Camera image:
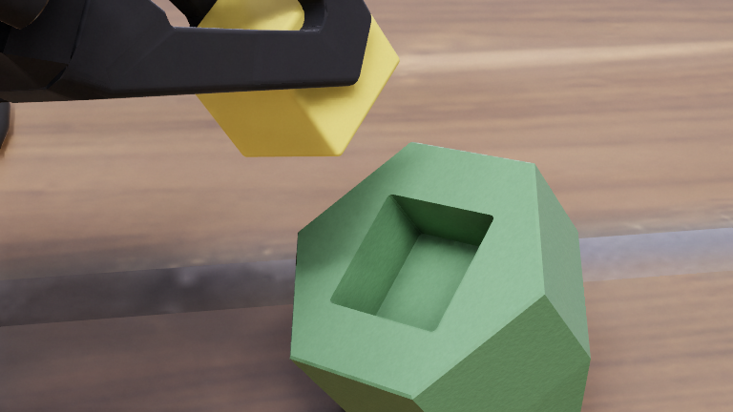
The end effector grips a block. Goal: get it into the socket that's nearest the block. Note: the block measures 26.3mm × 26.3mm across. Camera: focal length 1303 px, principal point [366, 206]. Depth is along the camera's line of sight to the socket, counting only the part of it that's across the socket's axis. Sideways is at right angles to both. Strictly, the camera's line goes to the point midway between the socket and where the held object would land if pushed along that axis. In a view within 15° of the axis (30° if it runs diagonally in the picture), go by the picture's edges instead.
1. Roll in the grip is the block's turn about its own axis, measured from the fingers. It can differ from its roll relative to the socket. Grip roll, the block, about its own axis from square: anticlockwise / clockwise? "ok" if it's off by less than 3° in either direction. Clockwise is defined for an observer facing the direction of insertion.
ok
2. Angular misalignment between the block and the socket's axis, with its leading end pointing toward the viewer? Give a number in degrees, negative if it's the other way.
+9
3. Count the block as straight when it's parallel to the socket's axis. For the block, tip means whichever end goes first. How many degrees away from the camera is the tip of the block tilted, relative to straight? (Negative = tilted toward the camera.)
-9°
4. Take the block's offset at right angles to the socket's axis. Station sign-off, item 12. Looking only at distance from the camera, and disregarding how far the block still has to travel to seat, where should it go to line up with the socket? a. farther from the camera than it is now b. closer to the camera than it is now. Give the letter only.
b
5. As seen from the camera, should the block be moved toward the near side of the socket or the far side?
near
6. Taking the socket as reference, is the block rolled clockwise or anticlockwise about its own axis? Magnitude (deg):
6° anticlockwise
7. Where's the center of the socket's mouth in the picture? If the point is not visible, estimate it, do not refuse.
[410, 259]
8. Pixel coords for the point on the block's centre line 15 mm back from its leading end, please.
[283, 54]
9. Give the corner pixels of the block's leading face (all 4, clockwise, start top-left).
[305, 66], [403, 60], [342, 158], [243, 159]
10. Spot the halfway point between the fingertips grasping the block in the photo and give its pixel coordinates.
[306, 53]
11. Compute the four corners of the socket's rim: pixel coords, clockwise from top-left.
[389, 193], [495, 215], [434, 332], [328, 302]
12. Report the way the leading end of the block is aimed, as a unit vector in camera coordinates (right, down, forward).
[0.48, 0.66, 0.58]
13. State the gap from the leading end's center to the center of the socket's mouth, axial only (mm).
31
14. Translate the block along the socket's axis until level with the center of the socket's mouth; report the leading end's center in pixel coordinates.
[392, 198]
